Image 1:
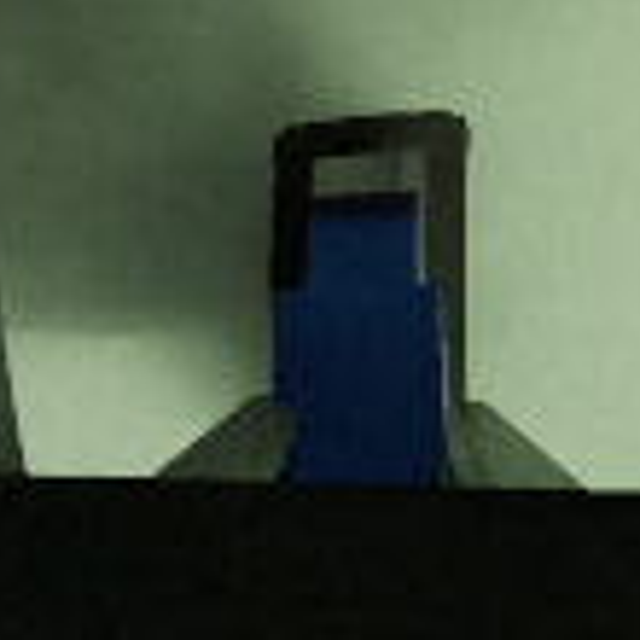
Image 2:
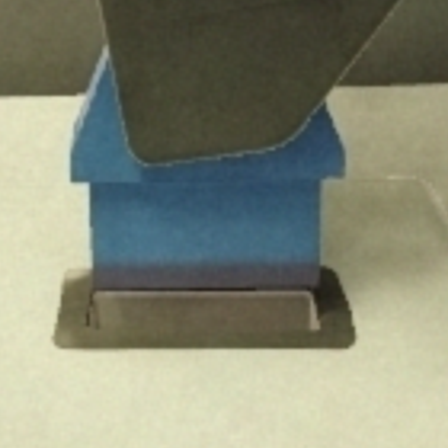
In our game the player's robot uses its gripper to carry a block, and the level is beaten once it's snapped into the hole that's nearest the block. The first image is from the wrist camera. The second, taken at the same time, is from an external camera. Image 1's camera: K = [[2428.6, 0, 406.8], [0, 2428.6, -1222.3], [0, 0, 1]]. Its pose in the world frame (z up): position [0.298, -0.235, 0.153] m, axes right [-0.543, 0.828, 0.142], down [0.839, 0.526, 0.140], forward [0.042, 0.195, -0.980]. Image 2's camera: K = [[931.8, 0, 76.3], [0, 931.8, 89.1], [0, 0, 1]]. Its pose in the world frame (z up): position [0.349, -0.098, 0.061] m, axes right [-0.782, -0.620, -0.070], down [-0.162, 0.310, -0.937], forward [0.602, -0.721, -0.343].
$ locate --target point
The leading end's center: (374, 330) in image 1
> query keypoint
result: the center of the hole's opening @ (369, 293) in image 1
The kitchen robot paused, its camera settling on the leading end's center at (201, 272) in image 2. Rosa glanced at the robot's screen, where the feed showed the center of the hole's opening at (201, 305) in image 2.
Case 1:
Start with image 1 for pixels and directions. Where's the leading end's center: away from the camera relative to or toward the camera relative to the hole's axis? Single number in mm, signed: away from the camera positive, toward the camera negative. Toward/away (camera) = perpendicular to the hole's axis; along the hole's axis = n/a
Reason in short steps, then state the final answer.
Image 1: leading end at (374, 330), hole at (369, 293)
Image 2: leading end at (201, 272), hole at (201, 305)
Let g be the gap along the axis, d the offset away from image 1's camera, and s the offset to the right in image 1
s ≈ -0.1 mm
In image 1 it looks 2.0 mm out along the axis: 0.65 g + 0.76 d = 2.0
In image 2 it looks 2.7 mm out along the axis: 0.84 g - 0.09 d - 0.54 s = 2.7
Solving: g = 3.1 mm, d = -0.1 mm
Answer: -0.1
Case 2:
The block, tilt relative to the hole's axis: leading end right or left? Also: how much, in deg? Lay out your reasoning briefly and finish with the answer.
Leading end at (374, 330)
10 mm back along its center line: (370, 461)
If it were straight, that would be at (396, 463)
The difference has a component of 26.0 px left
At about 17.5 px/mm, that's 26.0 / 17.5 = 1.5 mm
Its tail end leans asin(1.5 / 10) = 9° that way, so its leading end points right
Answer: 9° right
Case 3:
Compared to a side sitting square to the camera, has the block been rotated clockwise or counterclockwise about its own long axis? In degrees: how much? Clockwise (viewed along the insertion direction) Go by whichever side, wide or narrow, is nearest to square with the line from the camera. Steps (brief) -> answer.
Across its leading end, its midline runs from (321, 333) to (427, 327)
Square to the camera, that would run from (321, 328) to (427, 332)
So it's rolled about 6° counterclockwise
Answer: 6° counterclockwise
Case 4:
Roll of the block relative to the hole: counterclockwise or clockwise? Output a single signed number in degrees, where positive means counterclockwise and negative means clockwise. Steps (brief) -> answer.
Across its leading end, its midline runs from (321, 333) to (427, 327)
Matched to the hole, that would run from (321, 329) to (427, 331)
So it's rolled about 4° counterclockwise
Answer: 4
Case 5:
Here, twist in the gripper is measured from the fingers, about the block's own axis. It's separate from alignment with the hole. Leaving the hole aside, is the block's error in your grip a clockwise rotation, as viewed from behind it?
No
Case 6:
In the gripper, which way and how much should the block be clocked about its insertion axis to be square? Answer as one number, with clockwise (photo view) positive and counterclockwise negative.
5°
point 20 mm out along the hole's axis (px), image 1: (415, 566)
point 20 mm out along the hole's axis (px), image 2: (195, 86)
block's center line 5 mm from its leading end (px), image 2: (200, 216)
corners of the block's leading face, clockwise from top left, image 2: (93, 259), (303, 256), (319, 286), (91, 290)
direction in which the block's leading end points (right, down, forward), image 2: [0.03, 0.98, 0.20]
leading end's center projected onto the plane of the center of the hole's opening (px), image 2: (202, 304)
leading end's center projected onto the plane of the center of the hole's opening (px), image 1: (368, 292)
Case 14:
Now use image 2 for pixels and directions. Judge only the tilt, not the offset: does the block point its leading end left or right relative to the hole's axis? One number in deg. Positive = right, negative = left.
-1
